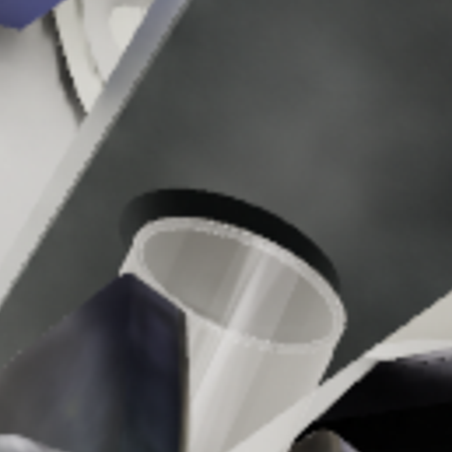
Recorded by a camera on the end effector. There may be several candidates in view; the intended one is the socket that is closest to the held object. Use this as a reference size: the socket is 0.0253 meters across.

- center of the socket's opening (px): [228, 262]
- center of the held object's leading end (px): [238, 285]
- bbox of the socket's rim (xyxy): [118, 188, 340, 327]
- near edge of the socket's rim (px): [250, 203]
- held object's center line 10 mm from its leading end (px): [203, 364]
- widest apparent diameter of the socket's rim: 235 px
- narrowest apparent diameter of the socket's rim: 116 px
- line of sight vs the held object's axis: 64°
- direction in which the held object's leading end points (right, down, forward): [0.37, -0.84, 0.40]
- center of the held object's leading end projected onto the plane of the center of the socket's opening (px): [247, 263]
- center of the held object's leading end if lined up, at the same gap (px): [219, 284]
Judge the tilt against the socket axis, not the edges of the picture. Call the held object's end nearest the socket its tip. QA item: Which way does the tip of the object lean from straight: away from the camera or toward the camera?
The tip leans 3° toward the camera.
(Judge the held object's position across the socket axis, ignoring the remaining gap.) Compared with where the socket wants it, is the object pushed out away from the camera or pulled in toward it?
Pulled in
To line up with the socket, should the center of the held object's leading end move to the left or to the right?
left
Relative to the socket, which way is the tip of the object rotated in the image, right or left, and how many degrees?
Right, 3 degrees
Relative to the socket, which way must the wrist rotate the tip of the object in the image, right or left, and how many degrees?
Left, 3 degrees
